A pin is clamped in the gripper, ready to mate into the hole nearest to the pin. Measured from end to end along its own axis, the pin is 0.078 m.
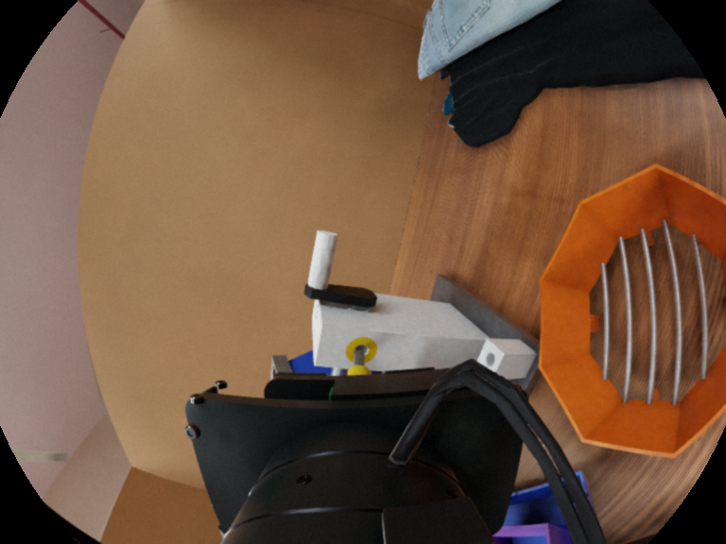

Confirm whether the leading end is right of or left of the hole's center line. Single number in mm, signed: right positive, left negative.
-2.0
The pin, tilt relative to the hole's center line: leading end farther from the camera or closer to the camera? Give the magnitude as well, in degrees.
10° farther
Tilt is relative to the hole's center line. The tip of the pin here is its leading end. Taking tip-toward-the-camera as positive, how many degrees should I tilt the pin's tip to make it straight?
10 degrees
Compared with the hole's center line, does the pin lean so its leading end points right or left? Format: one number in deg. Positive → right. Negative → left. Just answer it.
8
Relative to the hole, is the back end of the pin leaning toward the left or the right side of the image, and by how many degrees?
Toward the left side, 8 degrees
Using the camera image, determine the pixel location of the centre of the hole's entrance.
(361, 350)
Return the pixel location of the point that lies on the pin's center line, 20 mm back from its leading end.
(359, 363)
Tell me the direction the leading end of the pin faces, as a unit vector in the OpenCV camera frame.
[-0.01, -0.17, 0.99]
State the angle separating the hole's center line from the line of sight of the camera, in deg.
35
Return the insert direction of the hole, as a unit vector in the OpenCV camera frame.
[-0.18, -0.28, 0.94]
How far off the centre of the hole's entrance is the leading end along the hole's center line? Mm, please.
1.2 mm
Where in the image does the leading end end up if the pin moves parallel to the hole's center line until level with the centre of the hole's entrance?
(359, 351)
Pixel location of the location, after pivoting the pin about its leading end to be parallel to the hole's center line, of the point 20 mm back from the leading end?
(363, 366)
